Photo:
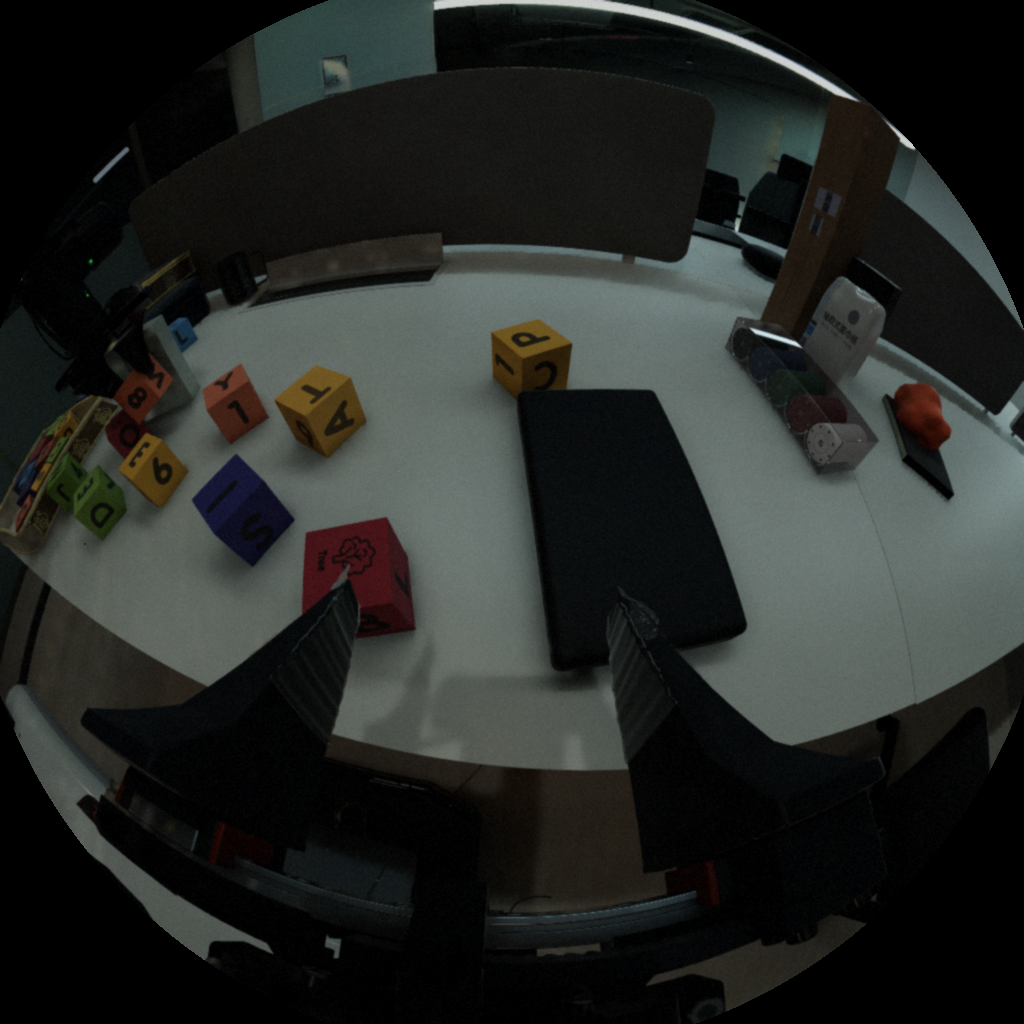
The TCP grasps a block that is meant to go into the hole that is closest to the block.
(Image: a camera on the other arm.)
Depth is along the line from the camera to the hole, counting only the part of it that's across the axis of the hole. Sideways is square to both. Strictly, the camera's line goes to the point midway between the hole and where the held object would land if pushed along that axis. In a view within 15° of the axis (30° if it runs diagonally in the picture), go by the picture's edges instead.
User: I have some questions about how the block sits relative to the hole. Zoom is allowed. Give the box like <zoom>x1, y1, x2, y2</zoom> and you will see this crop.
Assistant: <zoom>90, 310, 230, 450</zoom>
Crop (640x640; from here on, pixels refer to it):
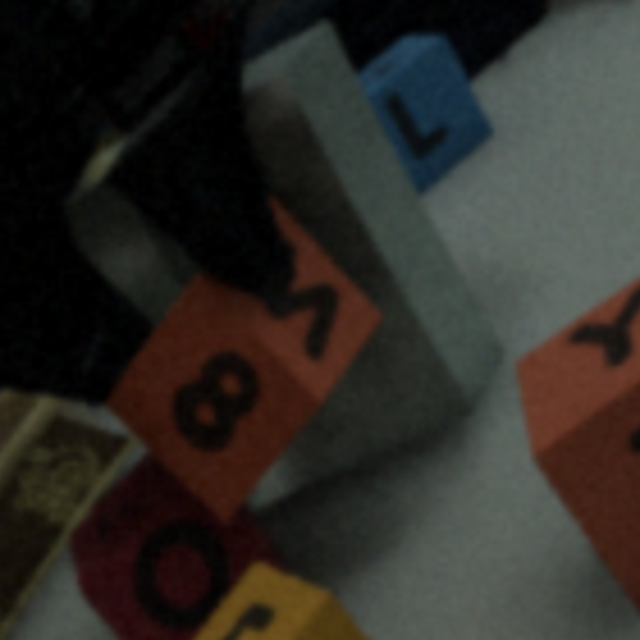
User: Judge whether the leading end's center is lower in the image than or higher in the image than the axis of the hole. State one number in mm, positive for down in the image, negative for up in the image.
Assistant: 22.2
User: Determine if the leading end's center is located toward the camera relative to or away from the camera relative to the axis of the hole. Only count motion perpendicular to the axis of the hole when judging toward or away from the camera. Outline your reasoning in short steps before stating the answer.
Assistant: Leading end at (277, 315), hole at (234, 253)
Gap along the axis ≈ 16.4 mm
Pushed straight in, it lands at (301, 280)
Its miss has a component of 23.0 px toward the camera
Scale that way ≈ 2.67 px/mm
Offset = 23.0 / 2.67 = 8.6 mm
=> Toward
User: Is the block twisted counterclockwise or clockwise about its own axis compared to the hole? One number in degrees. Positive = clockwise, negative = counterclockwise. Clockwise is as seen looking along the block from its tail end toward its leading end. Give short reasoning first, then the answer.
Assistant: Across its leading end, its midline runs from (222, 256) to (334, 373)
Matched to the hole, that would run from (241, 240) to (315, 389)
So it's rolled about 19° counterclockwise
=> -19
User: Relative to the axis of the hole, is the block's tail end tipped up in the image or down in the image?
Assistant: Up
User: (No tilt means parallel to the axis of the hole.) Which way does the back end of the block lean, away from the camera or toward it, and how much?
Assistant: Toward the camera, 11 degrees.
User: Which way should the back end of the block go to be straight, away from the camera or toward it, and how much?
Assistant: Away from the camera, 11 degrees.
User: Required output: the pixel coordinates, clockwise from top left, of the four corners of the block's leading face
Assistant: (272, 194), (384, 315), (287, 430), (176, 317)
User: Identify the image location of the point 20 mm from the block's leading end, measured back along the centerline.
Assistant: (251, 349)
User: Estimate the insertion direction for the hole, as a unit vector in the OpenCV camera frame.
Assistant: [-0.25, -0.82, 0.52]
